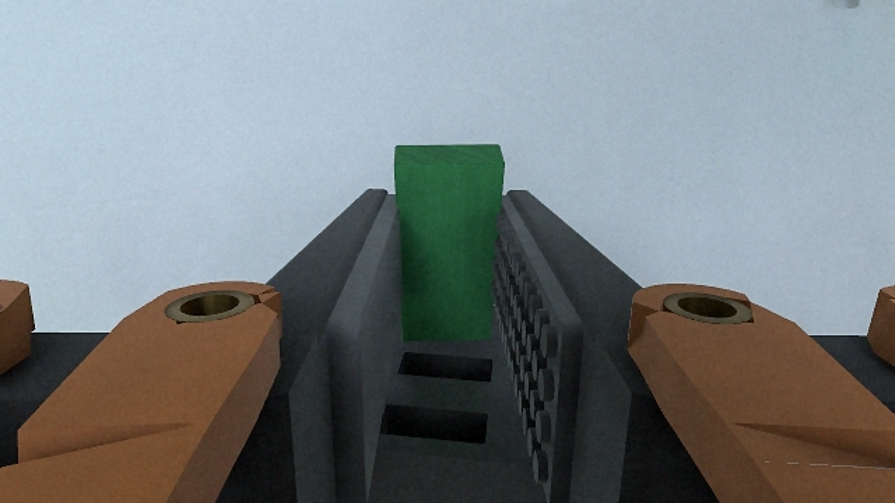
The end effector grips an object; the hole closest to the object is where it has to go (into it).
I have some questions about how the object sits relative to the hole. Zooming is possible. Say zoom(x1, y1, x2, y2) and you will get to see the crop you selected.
zoom(320, 50, 740, 470)
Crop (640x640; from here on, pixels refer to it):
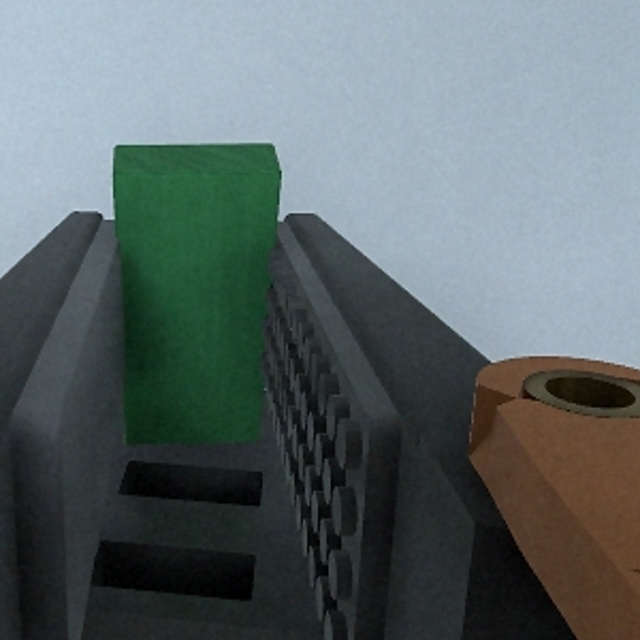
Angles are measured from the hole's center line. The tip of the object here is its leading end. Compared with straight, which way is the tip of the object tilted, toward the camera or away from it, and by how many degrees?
Away from the camera, 12°
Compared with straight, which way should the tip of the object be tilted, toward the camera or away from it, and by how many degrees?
Toward the camera, 12°
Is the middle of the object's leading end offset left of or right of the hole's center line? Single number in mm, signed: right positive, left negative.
-0.2
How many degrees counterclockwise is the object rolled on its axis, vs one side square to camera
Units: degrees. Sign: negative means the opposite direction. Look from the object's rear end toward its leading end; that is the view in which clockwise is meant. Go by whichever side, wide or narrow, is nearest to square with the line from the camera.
+3
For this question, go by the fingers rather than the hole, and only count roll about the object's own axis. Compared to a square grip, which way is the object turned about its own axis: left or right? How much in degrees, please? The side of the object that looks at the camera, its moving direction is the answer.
Right, 2 deg
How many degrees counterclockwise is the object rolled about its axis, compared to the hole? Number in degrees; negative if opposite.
+10
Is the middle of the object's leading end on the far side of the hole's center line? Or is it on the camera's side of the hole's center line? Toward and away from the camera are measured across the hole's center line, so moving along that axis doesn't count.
Far side
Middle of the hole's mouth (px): (191, 482)
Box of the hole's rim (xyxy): [116, 460, 263, 507]
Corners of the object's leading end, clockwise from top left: (125, 409), (254, 406), (260, 443), (124, 446)
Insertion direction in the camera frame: [-0.01, 0.91, 0.41]
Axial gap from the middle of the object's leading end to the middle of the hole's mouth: 5.5 mm
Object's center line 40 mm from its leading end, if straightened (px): (194, 150)
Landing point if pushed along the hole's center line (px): (191, 458)
